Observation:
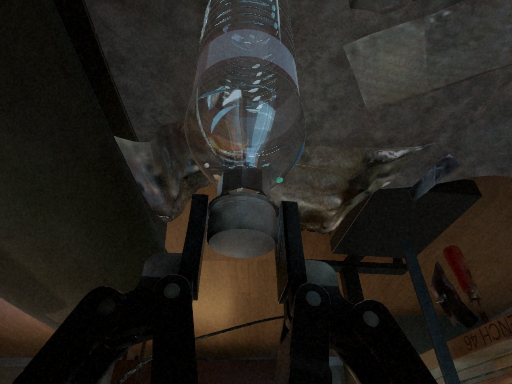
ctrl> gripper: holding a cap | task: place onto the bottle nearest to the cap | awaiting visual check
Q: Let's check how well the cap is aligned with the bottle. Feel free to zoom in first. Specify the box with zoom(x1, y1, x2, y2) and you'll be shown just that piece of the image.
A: zoom(190, 140, 310, 260)
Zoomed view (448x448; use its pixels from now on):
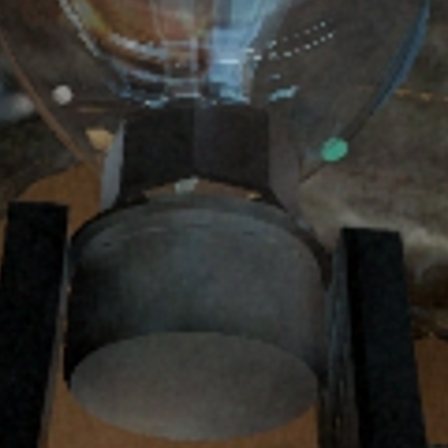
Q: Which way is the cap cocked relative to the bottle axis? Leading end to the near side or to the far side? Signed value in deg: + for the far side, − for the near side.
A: -4
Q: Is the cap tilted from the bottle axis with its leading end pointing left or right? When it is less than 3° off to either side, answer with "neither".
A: neither
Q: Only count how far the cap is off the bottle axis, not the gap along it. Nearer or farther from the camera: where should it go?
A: farther
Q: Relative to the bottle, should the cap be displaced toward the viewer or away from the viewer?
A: Away from the viewer
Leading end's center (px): [198, 265]
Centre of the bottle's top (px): [199, 233]
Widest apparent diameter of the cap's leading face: 268 px
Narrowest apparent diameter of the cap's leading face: 138 px
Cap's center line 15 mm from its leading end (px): [194, 385]
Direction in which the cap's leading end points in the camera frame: [0.01, -0.83, 0.56]
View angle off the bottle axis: 54°
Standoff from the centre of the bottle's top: 0.77 cm
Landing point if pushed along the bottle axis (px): [200, 211]
